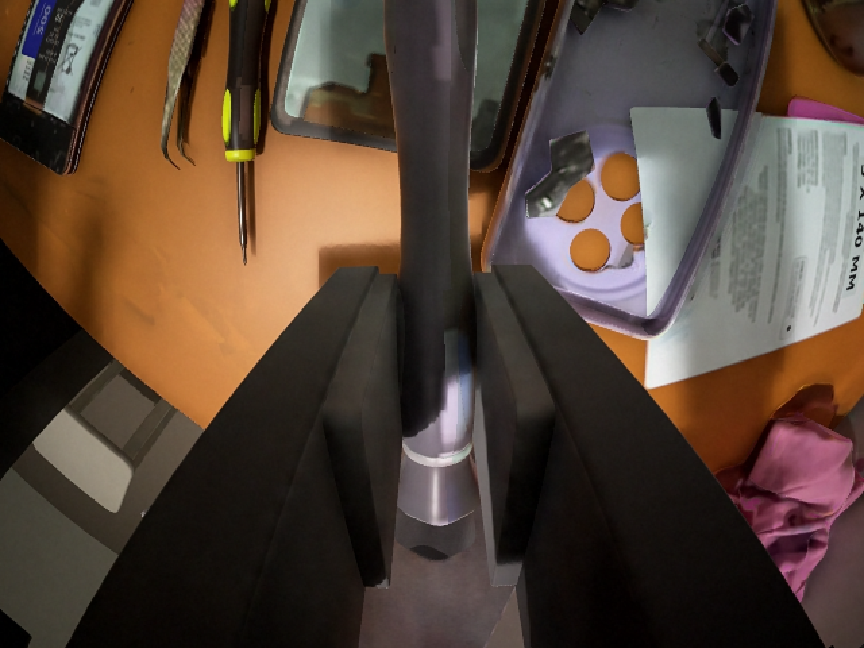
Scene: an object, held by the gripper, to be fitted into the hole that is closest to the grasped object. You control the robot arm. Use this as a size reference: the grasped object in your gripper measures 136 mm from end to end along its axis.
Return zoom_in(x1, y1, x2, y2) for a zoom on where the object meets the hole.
zoom_in(230, 90, 760, 620)
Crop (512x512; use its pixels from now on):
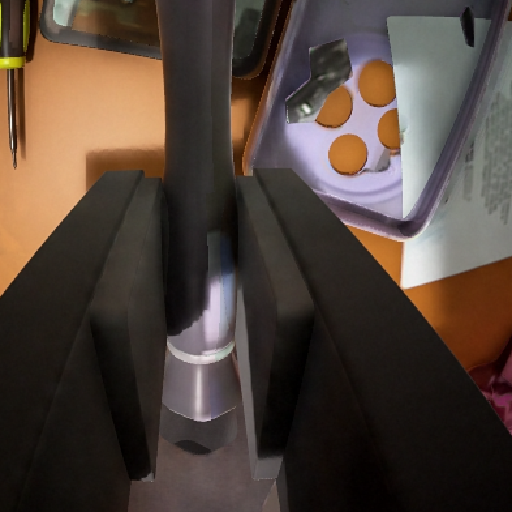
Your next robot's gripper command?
Tilt the object's tail end 8° right, pivoting on its leading end. Move the object 1 mm farther from the camera. Then guide it straight in.
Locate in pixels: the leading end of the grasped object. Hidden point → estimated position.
[201, 392]
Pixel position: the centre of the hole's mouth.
[197, 419]
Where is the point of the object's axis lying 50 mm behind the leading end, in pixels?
[198, 155]
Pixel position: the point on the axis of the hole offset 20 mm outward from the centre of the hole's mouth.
[209, 362]
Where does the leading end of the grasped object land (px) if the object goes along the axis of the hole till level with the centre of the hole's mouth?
[195, 420]
